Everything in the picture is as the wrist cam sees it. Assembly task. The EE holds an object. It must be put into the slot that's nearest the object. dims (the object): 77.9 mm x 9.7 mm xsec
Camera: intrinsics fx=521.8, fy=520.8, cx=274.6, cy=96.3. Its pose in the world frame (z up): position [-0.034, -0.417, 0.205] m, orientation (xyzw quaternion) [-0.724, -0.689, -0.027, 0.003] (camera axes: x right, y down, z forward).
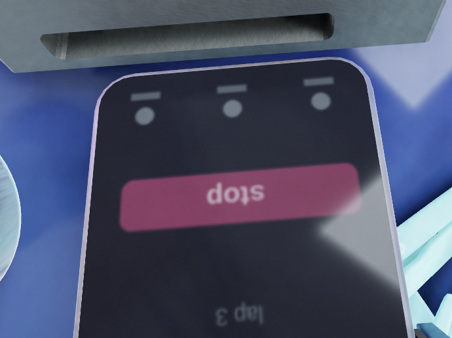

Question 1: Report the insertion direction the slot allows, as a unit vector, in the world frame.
[-0.89, 0.00, -0.46]
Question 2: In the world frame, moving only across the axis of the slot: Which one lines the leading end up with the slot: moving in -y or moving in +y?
-y
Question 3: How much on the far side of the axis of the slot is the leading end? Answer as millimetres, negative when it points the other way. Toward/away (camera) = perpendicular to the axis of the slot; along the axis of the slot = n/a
6.3
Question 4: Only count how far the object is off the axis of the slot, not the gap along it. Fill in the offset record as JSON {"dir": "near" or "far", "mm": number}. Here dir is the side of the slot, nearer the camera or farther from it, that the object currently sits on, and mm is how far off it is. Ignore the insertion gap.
{"dir": "far", "mm": 6.3}
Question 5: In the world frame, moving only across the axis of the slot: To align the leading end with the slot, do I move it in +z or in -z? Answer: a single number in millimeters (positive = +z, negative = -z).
6.5
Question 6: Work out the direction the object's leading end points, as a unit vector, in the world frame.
[-0.88, 0.00, -0.47]
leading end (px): (233, 70)
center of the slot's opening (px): (189, 37)
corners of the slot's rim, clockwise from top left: (35, 34), (335, 12), (332, 39), (56, 60)
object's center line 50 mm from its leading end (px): (239, 244)
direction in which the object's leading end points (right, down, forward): [-0.07, -0.89, 0.44]
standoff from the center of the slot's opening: 7.3 mm
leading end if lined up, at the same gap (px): (189, 59)
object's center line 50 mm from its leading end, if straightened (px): (238, 244)
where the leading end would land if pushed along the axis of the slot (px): (232, 48)
